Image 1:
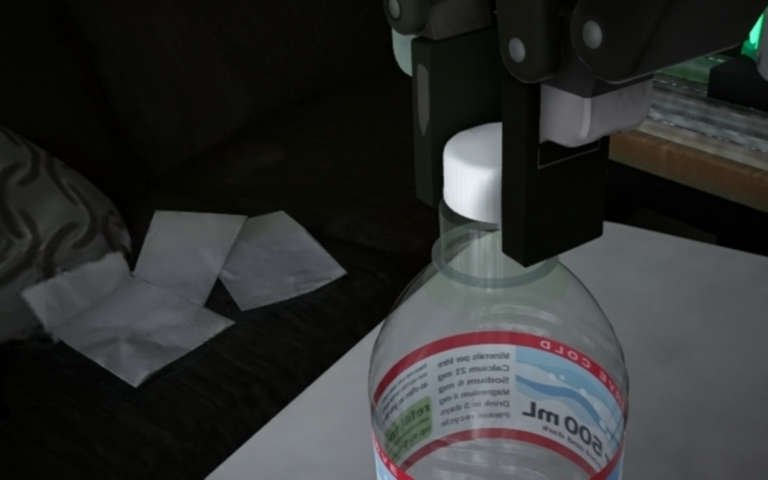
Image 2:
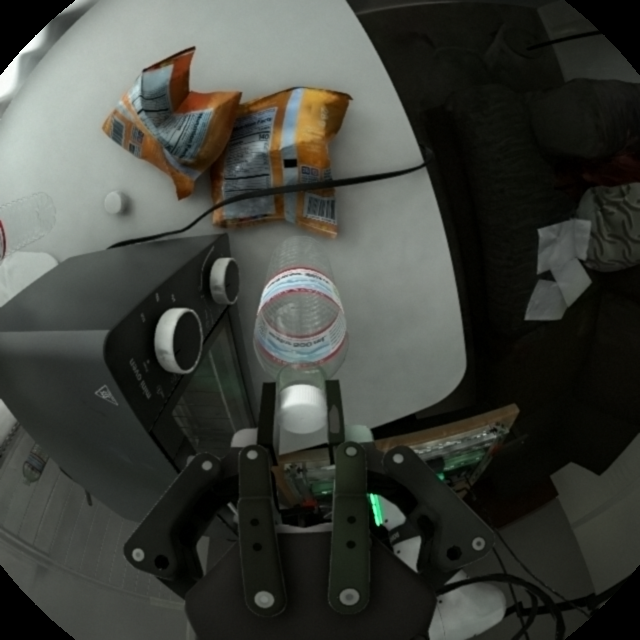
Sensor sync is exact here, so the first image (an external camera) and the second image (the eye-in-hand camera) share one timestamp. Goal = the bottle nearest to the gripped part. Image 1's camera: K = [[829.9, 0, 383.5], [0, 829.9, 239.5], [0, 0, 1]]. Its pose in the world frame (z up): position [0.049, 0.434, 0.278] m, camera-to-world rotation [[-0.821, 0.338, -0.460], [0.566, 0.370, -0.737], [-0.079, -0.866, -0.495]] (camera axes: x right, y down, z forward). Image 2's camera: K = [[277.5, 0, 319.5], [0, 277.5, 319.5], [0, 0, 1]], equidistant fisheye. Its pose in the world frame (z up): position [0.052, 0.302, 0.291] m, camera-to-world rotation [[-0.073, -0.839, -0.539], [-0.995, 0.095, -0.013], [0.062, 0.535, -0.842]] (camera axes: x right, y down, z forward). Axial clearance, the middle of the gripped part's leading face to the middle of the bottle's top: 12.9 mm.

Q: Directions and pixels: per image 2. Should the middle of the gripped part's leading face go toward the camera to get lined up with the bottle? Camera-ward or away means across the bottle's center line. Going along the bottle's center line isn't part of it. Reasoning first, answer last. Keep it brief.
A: Image 2: leading end at (302, 402), bottle at (301, 380)
Image 1: leading end at (506, 192), bottle at (494, 248)
Let g be the gap along the axis, d the offset away from image 2's camera, and s the offset to the right in image 2
s ≈ 0.0 mm
In image 2 it looks 11.5 mm out along the axis: 0.71 g + 0.71 d = 11.5
In image 1 it looks 2.8 mm across the axis (right is positive): 0.82 d - 0.57 s = 2.8
Solving: g = 12.8 mm, d = 3.4 mm
So: yes
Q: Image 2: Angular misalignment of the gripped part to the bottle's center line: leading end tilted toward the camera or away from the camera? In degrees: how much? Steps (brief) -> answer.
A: Leading end at (302, 402)
10 mm back along its center line: (302, 417)
If it were straight, that would be at (302, 417)
The difference has a component of 0.0 px away from the camera
At about 1.21 px/mm, that's 0.0 / 1.21 = 0.0 mm
Its back end leans asin(0.0 / 10) = 0° that way
So: 0°
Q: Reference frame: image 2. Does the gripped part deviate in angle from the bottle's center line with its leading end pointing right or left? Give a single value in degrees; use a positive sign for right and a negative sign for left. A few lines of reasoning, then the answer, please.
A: Leading end at (302, 402)
10 mm back along its center line: (302, 417)
If it were straight, that would be at (302, 417)
The difference has a component of 0.3 px left
At about 2.02 px/mm, that's 0.3 / 2.02 = 0.1 mm
Its back end leans asin(0.1 / 10) = 1° that way, so its leading end points right
So: +1
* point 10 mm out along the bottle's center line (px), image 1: (494, 209)
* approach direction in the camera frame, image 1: [0.08, 0.87, 0.49]
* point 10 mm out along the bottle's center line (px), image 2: (301, 394)
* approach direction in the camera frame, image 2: [-0.06, -0.54, 0.84]
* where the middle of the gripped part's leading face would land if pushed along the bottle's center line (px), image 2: (301, 385)
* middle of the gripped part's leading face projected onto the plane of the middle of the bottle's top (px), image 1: (507, 244)
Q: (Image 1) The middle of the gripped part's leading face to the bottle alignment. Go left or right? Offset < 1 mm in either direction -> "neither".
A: left
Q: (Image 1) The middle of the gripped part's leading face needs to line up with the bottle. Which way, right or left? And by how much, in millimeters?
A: left, 2.7 mm
